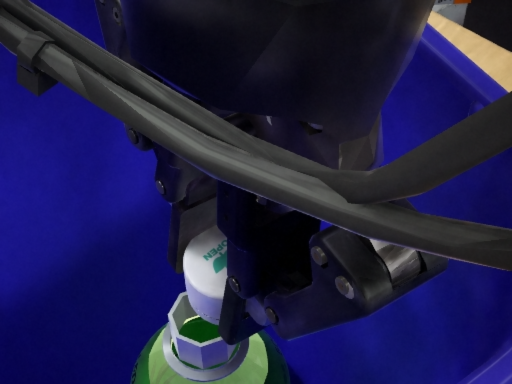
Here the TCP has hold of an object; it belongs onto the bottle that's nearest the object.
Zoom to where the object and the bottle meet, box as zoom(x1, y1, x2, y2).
zoom(130, 170, 340, 380)
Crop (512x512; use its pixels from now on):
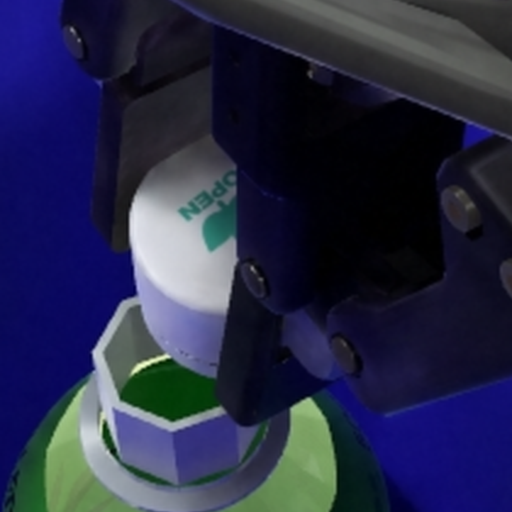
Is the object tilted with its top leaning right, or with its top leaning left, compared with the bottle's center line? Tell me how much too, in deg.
left, 0.7°
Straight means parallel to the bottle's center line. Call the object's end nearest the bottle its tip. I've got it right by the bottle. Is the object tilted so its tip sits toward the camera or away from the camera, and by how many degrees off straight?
Tip away from the camera, 3.1°
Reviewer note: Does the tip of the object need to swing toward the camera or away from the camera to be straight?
The tip needs to swing 3.1° toward the camera.
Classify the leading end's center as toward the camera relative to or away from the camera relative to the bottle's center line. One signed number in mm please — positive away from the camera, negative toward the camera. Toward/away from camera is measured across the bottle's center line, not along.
7
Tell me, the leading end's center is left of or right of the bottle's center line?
right
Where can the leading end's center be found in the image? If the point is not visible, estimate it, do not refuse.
[242, 288]
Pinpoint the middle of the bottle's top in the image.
[177, 354]
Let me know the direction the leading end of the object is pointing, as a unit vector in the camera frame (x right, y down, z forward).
[0.02, 0.56, 0.83]
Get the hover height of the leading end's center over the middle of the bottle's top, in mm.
5 mm
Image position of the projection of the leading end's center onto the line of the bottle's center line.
[175, 338]
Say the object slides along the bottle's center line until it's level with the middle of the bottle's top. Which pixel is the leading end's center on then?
[243, 304]
